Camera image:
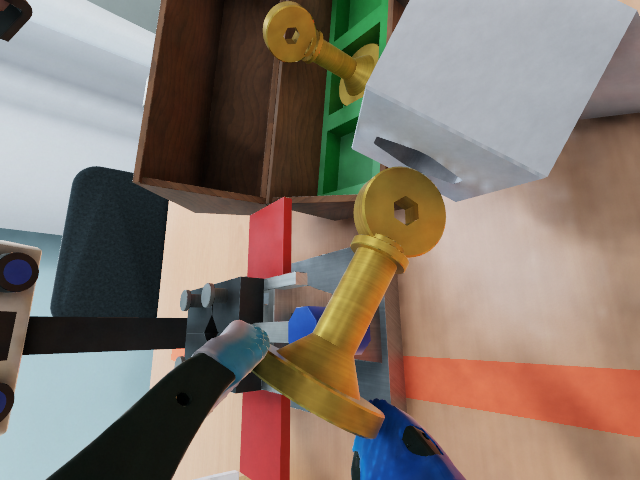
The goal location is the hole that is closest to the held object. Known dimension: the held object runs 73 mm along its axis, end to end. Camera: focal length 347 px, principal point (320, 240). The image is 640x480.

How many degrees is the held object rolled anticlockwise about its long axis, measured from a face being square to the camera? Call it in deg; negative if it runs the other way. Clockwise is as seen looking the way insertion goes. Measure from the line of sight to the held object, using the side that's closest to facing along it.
-18.7
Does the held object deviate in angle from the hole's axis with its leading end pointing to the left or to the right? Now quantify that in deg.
0.3° left
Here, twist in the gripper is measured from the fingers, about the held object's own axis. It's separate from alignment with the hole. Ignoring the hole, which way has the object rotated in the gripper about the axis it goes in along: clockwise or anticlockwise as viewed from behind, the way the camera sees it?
anticlockwise
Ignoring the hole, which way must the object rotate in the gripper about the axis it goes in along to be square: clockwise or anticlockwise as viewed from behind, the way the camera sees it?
clockwise
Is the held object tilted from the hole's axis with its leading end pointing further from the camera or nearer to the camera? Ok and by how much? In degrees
16.8° further
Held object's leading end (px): (418, 177)
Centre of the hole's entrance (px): (416, 161)
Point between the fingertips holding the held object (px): (310, 371)
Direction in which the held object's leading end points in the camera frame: [0.48, -0.84, 0.26]
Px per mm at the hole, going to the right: 3.2
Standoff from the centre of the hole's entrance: 4.4 mm
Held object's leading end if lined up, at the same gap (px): (409, 173)
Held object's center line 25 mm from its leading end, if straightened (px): (381, 247)
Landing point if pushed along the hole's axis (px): (424, 165)
